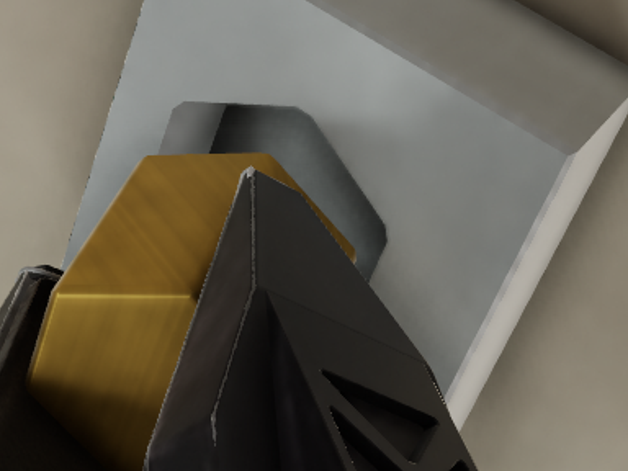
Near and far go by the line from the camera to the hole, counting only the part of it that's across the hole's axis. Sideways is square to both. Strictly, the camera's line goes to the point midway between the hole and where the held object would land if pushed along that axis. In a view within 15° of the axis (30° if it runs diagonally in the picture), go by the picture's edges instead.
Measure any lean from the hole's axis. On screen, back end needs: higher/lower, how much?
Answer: Higher, 14°

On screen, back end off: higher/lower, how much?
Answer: Lower, 14°

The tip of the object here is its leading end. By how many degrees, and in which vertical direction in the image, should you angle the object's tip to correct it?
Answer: 14° down

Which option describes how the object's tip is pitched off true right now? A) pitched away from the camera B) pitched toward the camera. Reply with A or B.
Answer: A

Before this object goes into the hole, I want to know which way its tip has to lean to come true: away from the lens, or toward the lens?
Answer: Toward the lens
